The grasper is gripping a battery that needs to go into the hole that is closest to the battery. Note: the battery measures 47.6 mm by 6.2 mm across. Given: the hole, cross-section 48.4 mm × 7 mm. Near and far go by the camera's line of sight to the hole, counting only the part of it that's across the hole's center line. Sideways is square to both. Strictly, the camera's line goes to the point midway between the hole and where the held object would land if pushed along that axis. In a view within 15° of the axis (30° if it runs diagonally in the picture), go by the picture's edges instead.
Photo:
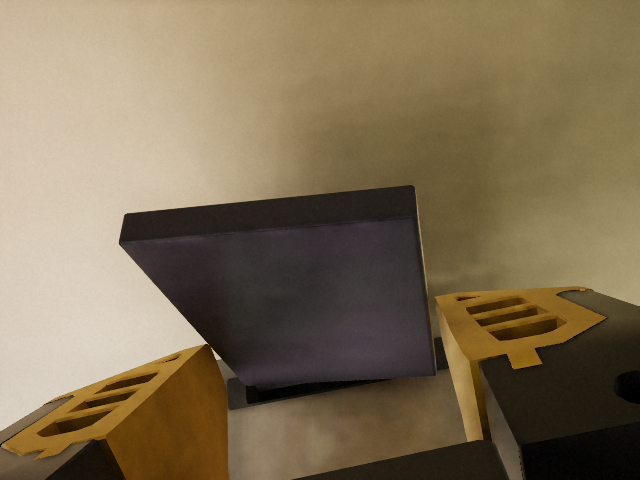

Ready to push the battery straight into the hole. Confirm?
Not yet. Twist the battery 8° counterclockwise, as seen from its rear end. Then slide it straight in.

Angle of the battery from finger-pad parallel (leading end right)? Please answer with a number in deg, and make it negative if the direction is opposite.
0

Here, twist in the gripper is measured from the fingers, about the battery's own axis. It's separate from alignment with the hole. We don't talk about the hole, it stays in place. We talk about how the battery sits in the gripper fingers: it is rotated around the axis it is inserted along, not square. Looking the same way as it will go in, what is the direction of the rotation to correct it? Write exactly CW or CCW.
CCW
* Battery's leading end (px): (338, 369)
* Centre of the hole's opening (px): (338, 373)
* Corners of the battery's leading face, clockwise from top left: (246, 363), (435, 352), (437, 377), (244, 386)
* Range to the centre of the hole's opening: 16.8 cm
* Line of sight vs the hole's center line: 22°
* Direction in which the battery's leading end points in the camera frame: [0.19, 0.51, 0.84]
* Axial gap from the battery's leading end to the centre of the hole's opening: 3 mm
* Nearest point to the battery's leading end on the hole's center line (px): (336, 369)
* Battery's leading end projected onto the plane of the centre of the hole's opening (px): (340, 373)
